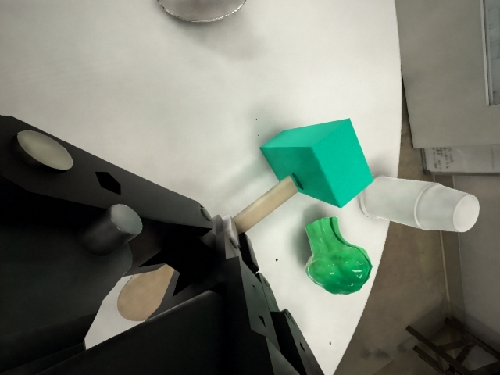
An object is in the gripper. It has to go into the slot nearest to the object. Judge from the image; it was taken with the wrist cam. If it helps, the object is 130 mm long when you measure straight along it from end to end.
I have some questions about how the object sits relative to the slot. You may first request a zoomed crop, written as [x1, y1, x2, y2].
[230, 140, 330, 240]
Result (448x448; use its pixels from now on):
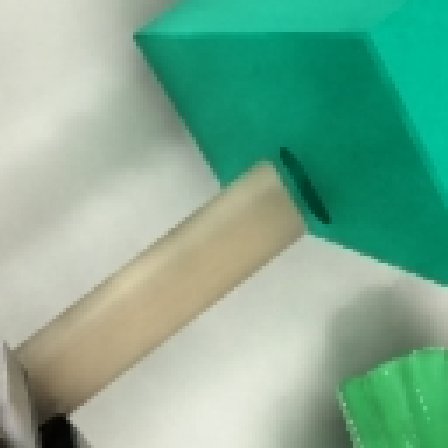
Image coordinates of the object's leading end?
[288, 194]
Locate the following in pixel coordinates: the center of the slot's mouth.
[305, 186]
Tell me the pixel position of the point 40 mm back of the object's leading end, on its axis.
[79, 356]
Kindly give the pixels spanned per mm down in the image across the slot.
6.6
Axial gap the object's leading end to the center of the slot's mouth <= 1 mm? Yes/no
No
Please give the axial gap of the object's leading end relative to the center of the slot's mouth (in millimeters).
2.7 mm
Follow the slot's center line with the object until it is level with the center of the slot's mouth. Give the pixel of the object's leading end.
[301, 183]
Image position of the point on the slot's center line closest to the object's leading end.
[291, 196]
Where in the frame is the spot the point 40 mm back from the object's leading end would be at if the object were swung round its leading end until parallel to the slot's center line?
[79, 356]
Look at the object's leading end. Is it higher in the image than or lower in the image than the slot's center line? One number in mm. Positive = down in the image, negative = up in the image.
-0.6
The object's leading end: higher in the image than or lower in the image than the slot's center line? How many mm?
Higher, 0.6 mm
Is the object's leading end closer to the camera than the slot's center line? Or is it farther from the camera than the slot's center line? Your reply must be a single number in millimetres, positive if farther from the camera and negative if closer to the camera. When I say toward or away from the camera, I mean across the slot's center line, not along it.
+0.4
